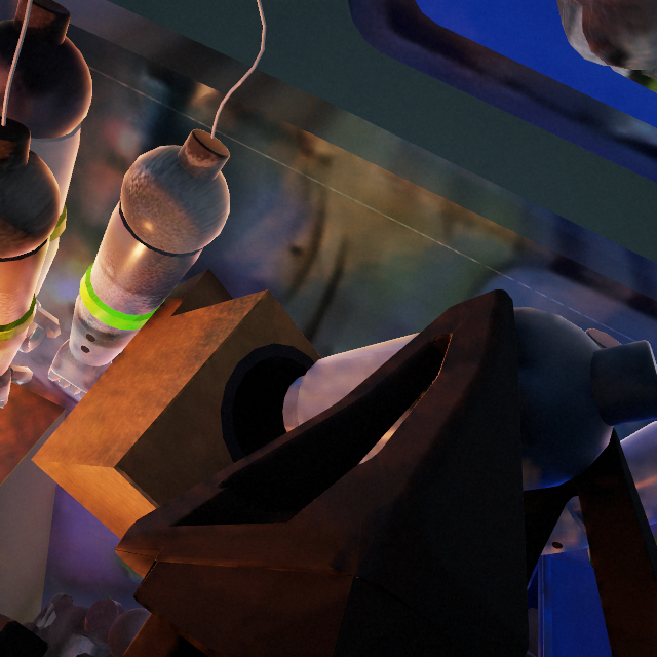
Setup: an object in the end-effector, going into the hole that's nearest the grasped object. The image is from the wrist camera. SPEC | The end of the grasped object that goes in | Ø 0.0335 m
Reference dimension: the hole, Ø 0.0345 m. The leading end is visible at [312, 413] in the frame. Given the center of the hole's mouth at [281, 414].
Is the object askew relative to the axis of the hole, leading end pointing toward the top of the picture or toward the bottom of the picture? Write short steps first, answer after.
Leading end at [312, 413]
50 mm back along its center line: [468, 401]
If it were straight, that would be at [464, 408]
The difference has a component of 6.8 px toward the top of the picture
At about 4.6 px/mm, that's 6.8 / 4.6 = 1.5 mm
Its rear end leans asin(1.5 / 50) = 2° that way, so its leading end points toward the bottom of the picture
Answer: down

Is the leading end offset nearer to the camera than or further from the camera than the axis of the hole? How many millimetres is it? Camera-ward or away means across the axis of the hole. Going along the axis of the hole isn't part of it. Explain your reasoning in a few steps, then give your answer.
Leading end at [312, 413], hole at [281, 414]
Gap along the axis ≈ 14.4 mm
Pushed straight in, it lands at [280, 414]
Its miss has a component of 0.8 px nearer to the camera
Scale that way ≈ 2.67 px/mm
Offset = 0.8 / 2.67 = 0.3 mm
Answer: nearer, 0.3 mm

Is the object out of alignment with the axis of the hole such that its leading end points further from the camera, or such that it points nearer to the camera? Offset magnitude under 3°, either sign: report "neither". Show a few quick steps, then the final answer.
If it were straight, the object would be seen about 41° from end-on
It's seen about 43° from end-on
Its rear end leans 43 - 41 = 2° further from the camera, so its leading end points nearer to the camera
Answer: neither

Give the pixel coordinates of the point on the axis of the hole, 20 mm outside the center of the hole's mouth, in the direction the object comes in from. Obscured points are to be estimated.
[327, 412]

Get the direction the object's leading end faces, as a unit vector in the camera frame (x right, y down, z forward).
[-0.70, 0.15, 0.69]
